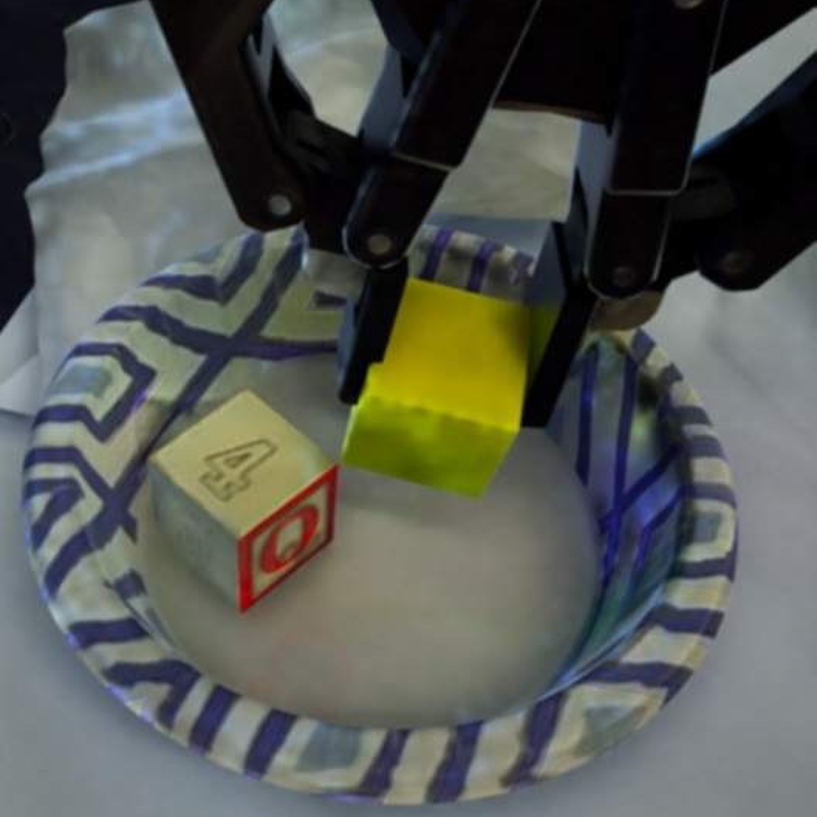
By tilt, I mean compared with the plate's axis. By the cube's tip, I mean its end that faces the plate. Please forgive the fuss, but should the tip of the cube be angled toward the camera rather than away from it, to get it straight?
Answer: Yes
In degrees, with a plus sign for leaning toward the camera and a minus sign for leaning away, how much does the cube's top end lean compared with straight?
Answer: +8°
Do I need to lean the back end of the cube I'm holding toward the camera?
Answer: No.
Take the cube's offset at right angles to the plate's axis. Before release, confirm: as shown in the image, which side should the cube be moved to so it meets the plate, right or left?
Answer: Left
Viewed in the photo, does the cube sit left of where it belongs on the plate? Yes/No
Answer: No
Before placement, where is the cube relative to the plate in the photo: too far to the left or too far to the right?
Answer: It's too far to the right.
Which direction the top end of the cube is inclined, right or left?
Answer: It is inclined to the right.
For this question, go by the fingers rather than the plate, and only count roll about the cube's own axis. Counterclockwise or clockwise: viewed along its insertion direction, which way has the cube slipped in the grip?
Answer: It has slipped clockwise in the grip.
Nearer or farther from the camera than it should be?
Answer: farther
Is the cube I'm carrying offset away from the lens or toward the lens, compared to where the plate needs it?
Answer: It's offset away from the lens.
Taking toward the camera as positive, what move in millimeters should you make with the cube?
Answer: 4.7 mm
